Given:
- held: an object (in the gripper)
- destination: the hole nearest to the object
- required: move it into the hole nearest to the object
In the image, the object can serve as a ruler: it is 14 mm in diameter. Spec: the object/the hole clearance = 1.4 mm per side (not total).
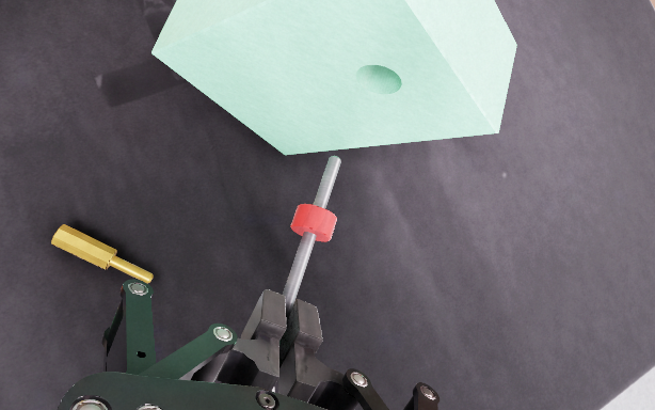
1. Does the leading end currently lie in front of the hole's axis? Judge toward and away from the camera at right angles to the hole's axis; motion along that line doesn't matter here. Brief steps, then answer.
Leading end at (335,157), hole at (378,80)
Gap along the axis ≈ 31.8 mm
Pushed straight in, it lands at (360,82)
Its miss has a component of 7.4 px away from the viewer
Scale that way ≈ 1.61 px/mm
Offset = 7.4 / 1.61 = 4.6 mm
Final answer: No
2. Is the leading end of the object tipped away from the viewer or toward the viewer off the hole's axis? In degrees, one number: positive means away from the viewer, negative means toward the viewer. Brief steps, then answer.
If it were straight, the object would be seen about 66° from end-on
It's seen about 66° from end-on
Its tail end leans 66 - 66 = 0°
Final answer: 0
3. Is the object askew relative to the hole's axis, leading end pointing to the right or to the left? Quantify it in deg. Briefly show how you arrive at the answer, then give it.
Leading end at (335,157)
50 mm back along its center line: (289,294)
If it were straight, that would be at (291,295)
The difference has a component of 2.2 px to the left
At about 3.14 px/mm, that's 2.2 / 3.14 = 0.7 mm
Its tail end leans asin(0.7 / 50) = 1° that way, so its leading end points to the right
Final answer: Right, 1°
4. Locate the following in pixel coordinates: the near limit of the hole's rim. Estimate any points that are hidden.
(383,66)
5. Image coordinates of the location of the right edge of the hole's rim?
(401,86)
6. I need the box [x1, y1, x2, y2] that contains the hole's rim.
[355, 64, 401, 94]
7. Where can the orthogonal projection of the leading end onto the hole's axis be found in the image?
(354,157)
